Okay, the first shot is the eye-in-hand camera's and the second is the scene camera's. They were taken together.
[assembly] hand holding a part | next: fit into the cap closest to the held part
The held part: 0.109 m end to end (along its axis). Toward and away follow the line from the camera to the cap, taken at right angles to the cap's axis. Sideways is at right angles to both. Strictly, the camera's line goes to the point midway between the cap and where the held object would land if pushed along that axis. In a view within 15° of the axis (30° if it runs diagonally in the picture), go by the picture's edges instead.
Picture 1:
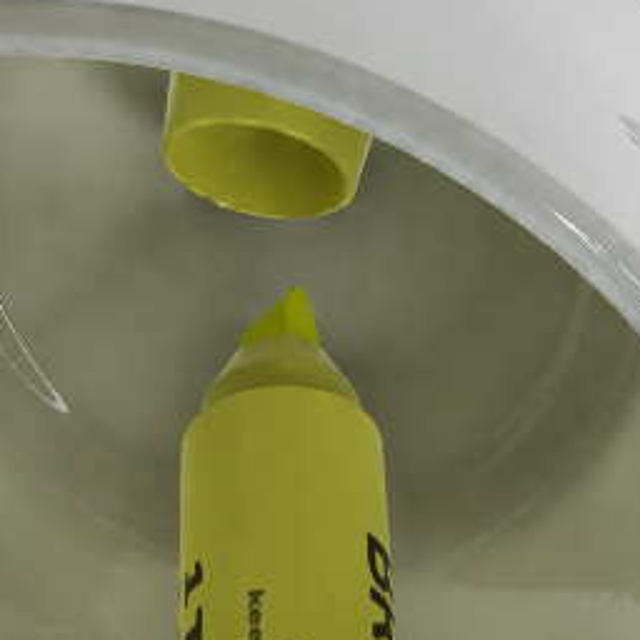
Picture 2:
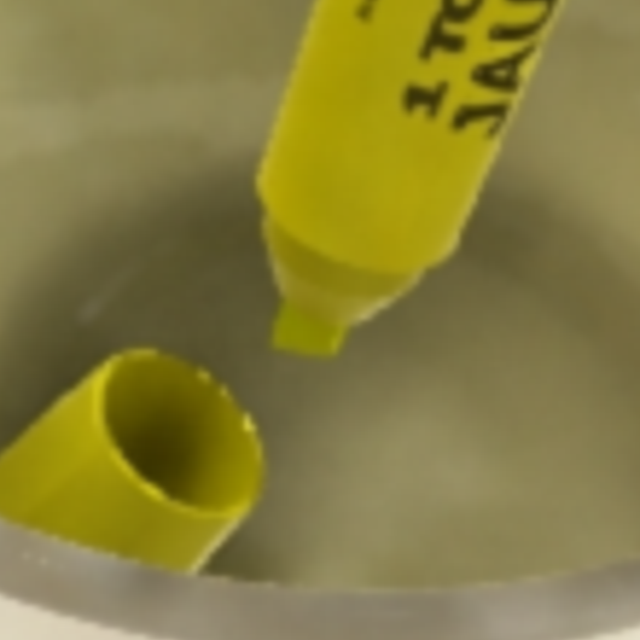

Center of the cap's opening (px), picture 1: [258, 171]
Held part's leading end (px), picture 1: [283, 297]
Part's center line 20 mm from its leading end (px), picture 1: [288, 488]
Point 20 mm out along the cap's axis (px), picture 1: [207, 394]
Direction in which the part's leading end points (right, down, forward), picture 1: [-0.05, -0.81, 0.58]
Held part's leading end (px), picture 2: [294, 355]
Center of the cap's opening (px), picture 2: [181, 432]
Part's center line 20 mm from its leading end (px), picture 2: [368, 160]
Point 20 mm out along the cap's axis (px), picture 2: [335, 280]
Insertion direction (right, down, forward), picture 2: [-0.65, 0.60, 0.46]
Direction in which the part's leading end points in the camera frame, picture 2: [-0.35, 0.76, 0.55]
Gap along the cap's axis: 6.9 mm
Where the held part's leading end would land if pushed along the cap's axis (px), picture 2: [244, 403]
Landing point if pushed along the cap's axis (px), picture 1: [298, 224]

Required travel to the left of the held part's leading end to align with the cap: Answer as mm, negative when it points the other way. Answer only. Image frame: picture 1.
+4.2

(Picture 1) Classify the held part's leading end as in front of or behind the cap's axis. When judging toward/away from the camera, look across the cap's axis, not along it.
Behind

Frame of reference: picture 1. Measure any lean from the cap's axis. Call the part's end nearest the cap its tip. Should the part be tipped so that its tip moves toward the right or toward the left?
Its tip should move toward the right.

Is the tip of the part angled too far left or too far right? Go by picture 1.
Too far left

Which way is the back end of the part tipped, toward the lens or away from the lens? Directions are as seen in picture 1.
Toward the lens

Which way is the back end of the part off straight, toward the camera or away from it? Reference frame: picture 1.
Toward the camera, by 18°.

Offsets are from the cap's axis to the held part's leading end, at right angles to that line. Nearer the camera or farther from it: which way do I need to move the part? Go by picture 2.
Nearer the camera.
